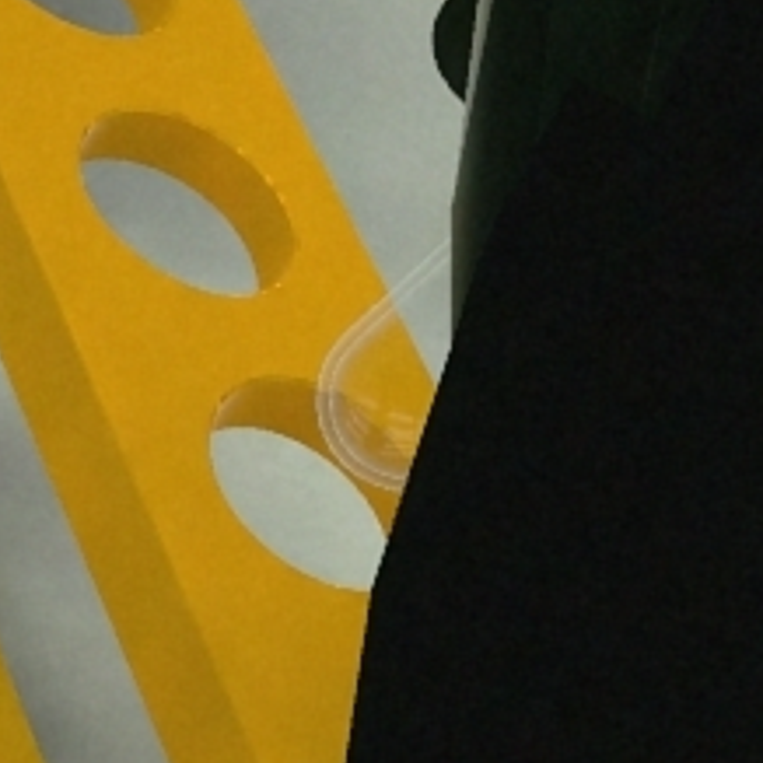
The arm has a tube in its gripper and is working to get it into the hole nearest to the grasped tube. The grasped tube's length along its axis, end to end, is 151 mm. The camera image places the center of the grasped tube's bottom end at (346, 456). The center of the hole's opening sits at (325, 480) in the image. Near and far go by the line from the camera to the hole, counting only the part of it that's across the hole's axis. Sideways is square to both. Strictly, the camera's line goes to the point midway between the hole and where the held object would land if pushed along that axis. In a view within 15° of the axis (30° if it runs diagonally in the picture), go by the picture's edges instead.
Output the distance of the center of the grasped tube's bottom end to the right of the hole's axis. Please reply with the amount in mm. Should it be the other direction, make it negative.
0

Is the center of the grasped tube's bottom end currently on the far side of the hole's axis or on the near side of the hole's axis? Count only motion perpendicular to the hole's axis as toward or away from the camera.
near side

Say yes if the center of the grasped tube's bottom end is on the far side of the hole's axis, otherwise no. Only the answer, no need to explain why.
no

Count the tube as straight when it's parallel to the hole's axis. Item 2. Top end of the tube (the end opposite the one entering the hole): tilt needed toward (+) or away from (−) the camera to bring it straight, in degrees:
15.6°

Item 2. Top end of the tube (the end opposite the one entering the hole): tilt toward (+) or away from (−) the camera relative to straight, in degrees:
-15.6°

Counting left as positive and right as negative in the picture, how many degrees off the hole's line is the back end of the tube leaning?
-6.1°

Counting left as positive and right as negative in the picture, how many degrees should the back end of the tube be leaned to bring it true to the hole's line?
6.1°

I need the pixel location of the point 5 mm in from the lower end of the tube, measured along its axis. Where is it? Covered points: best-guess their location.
(388, 418)

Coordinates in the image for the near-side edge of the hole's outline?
(268, 545)

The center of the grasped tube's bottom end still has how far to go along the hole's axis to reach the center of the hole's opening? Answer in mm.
10 mm

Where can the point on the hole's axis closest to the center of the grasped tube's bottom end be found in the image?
(384, 413)

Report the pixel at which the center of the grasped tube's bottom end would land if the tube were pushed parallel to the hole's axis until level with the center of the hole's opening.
(285, 524)

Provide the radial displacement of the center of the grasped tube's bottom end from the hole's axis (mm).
8
